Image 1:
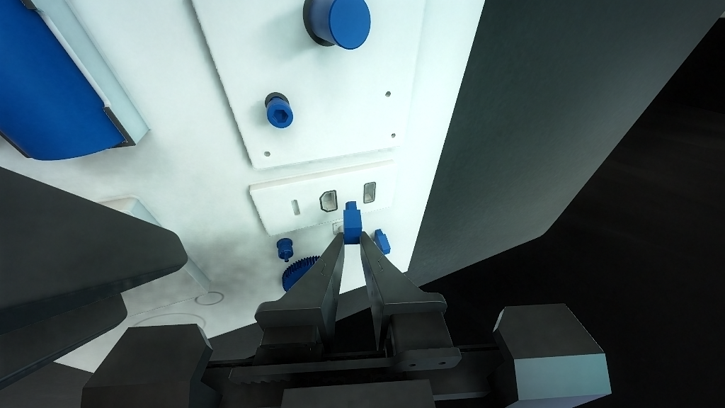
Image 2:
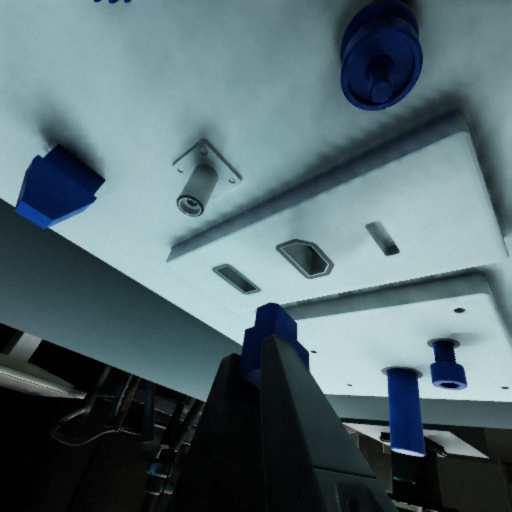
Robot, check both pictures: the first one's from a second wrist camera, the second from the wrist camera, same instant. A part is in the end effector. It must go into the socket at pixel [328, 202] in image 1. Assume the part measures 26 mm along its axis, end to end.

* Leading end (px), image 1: (350, 208)
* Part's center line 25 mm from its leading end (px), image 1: (352, 235)
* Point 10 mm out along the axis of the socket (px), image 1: (331, 209)
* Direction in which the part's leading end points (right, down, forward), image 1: [-0.10, -0.74, 0.66]
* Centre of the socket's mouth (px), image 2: (307, 259)
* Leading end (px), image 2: (278, 317)
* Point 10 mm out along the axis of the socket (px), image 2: (304, 282)
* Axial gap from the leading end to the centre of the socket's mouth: 19.0 mm
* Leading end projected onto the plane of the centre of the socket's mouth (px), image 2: (286, 274)
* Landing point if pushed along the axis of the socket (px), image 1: (343, 193)

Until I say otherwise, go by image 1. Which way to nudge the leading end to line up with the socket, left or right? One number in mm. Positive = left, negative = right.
14.1

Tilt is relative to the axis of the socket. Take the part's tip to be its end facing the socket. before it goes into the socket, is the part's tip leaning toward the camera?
yes

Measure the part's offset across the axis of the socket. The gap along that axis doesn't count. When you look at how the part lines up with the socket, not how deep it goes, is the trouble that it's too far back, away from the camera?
No

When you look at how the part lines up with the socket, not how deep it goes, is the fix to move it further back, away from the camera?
Yes

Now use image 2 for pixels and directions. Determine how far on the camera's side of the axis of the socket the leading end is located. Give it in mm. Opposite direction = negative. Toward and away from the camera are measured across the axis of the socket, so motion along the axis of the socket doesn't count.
-12.5

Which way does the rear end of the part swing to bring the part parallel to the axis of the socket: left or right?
Left

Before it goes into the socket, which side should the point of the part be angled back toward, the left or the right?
It should be angled back toward the right.

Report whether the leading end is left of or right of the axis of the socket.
Left

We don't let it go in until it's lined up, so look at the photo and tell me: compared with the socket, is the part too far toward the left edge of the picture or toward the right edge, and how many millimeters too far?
Toward the left edge, 6.8 mm
